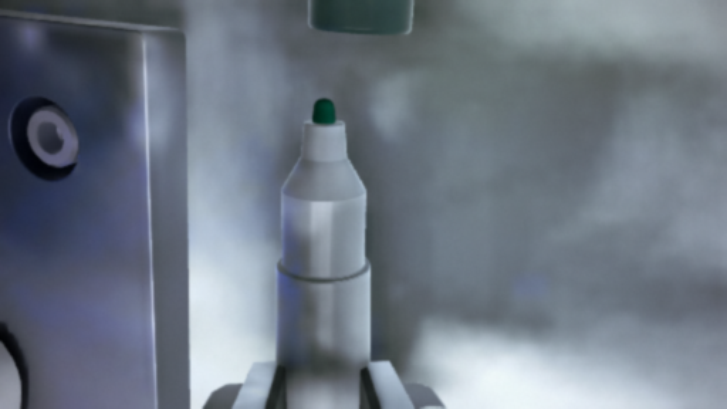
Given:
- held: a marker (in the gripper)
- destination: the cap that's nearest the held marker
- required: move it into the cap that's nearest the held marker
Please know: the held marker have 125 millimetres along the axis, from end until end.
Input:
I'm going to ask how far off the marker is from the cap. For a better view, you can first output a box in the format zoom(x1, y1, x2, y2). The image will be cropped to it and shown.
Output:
zoom(160, 0, 430, 270)
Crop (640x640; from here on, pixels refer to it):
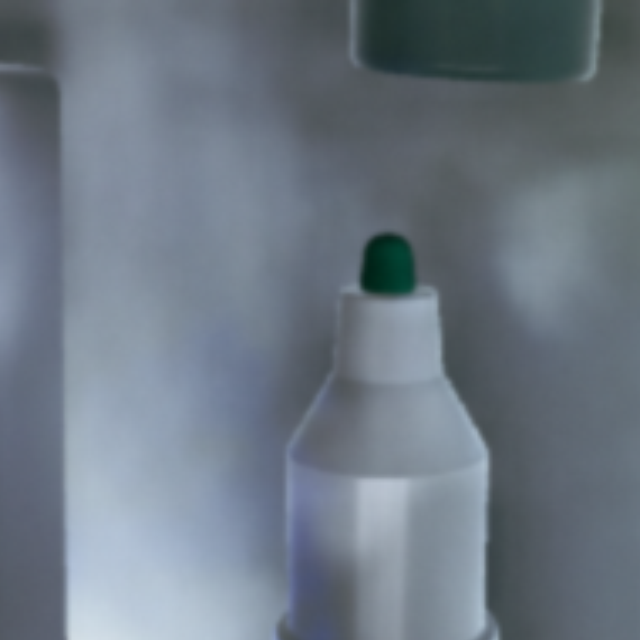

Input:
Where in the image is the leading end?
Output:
(388, 234)

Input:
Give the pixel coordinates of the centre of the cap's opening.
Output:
(472, 70)

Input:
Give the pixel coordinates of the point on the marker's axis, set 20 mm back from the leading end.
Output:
(386, 500)

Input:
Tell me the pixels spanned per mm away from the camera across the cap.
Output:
1.2

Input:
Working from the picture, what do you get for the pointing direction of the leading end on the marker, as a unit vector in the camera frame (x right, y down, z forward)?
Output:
[0.02, -0.96, -0.29]

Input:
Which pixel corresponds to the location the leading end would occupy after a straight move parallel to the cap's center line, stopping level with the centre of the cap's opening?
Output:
(394, 66)

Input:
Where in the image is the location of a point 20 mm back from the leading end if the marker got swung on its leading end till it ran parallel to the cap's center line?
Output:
(379, 495)

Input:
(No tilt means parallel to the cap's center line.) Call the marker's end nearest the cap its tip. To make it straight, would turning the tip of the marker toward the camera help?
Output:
Yes

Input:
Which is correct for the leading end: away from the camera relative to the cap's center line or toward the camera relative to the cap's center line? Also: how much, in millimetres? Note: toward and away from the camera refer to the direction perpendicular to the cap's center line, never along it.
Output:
Can't tell exactly from this view: probably between 7 mm toward and 5 mm away. I'd look again from closer, or from another side.

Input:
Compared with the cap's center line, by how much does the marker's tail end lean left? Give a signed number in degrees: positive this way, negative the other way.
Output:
-2
